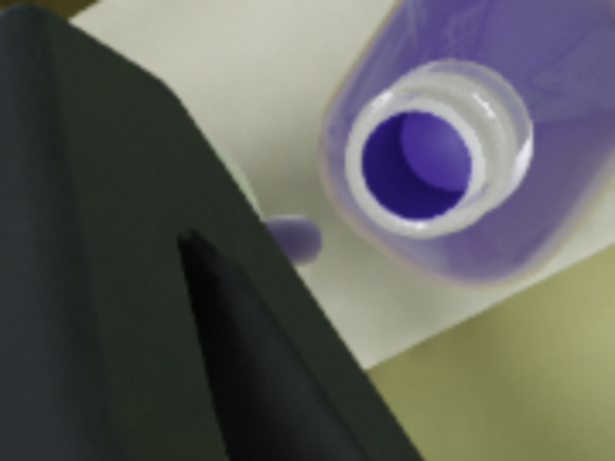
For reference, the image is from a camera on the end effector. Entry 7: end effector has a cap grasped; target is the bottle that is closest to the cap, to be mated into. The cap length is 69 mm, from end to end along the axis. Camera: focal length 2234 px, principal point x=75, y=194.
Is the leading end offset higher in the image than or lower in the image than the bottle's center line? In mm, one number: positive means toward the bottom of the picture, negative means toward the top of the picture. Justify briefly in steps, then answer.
Leading end at x=304, y=241, bottle at x=415, y=166
Gap along the axis ≈ 17.6 mm
Pushed straight in, it lands at x=368, y=194
Its miss has a component of 32.4 px toward the bottom of the picture
Scale that way ≈ 12.07 px/mm
Offset = 32.4 / 12.07 = 2.7 mm
Answer: 2.7
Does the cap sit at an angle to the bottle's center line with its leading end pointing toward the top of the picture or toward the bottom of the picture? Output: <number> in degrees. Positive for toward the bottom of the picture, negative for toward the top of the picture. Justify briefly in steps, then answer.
Leading end at x=304, y=241
10 mm back along its center line: x=251, y=245
If it were straight, that would be at x=262, y=272
The difference has a component of 25.1 px toward the top of the picture
At about 13.78 px/mm, that's 25.1 / 13.78 = 1.8 mm
Its rear end leans asin(1.8 / 10) = 10° that way, so its leading end points toward the bottom of the picture
Answer: 10
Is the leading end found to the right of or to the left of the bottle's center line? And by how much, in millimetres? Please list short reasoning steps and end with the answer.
Leading end at x=304, y=241, bottle at x=415, y=166
Gap along the axis ≈ 17.6 mm
Pushed straight in, it lands at x=368, y=194
Its miss has a component of 46.5 px to the left
Scale that way ≈ 12.07 px/mm
Offset = 46.5 / 12.07 = 3.9 mm
Answer: Left, 3.9 mm
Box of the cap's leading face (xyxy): [279, 214, 329, 267]
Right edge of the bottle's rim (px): x=471, y=170
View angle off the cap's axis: 22 degrees
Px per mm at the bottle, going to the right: 12.2
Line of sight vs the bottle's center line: 18 degrees
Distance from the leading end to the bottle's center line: 4.7 mm
